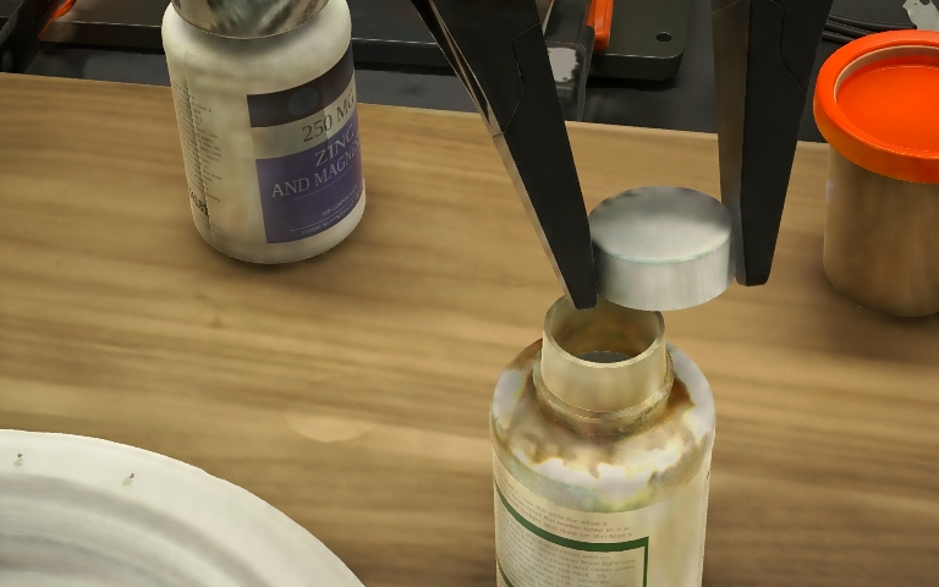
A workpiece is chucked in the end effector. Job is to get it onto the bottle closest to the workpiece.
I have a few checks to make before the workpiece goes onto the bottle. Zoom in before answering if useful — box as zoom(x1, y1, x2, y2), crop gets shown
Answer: zoom(410, 160, 830, 580)
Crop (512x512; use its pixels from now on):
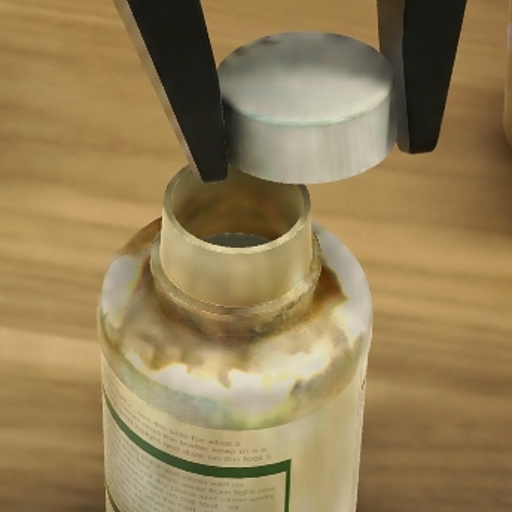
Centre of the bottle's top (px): [236, 200]
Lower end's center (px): [305, 135]
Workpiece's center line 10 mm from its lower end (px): [304, 78]
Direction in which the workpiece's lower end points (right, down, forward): [0.07, 0.83, 0.55]
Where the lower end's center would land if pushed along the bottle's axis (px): [304, 153]
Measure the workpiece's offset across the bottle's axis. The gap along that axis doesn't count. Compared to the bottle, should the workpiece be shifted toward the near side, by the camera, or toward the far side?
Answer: Toward the near side, 10.6 mm.
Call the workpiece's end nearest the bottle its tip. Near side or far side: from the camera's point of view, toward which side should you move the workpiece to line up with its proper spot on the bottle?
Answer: Near side
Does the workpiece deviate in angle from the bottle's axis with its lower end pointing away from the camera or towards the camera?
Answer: Towards
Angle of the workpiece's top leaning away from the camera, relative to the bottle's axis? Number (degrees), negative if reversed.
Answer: 9
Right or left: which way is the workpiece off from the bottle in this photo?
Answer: It's off to the right.
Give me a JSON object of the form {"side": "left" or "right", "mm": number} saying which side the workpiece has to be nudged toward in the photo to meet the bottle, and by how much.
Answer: {"side": "left", "mm": 9.7}
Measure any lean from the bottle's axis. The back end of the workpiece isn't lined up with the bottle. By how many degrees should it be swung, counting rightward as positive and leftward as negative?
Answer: +3°
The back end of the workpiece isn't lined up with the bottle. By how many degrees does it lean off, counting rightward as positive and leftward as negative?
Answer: -3°
